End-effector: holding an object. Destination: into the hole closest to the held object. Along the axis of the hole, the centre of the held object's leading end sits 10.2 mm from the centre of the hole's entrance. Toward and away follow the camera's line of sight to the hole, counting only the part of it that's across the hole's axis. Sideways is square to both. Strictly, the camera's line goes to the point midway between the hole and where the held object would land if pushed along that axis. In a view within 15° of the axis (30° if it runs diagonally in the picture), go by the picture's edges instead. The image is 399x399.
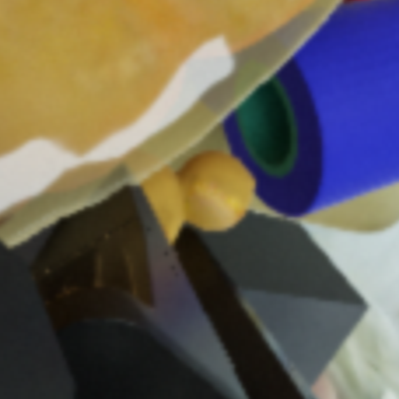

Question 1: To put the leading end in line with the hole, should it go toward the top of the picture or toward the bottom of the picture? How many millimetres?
14.4 mm up
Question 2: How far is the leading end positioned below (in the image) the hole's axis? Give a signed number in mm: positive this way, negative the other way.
14.4
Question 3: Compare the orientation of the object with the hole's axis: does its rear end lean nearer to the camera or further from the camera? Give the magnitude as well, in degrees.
15° further
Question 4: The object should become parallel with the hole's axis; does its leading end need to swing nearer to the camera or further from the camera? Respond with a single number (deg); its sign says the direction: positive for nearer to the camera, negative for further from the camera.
-15
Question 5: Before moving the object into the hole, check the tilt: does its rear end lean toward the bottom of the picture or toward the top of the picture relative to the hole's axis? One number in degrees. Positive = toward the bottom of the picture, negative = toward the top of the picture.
-5
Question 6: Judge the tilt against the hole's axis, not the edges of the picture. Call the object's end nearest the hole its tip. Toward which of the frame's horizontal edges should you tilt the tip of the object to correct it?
Toward the top edge
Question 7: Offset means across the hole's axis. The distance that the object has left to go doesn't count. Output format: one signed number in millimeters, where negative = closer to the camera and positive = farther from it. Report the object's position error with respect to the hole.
-4.5
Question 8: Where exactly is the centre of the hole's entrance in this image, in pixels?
x=263, y=118
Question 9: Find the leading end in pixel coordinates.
x=254, y=181
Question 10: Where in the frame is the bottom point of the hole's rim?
x=278, y=166
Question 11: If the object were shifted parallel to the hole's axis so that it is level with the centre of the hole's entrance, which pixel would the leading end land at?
x=288, y=171
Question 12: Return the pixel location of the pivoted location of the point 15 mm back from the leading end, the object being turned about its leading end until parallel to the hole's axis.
x=200, y=198
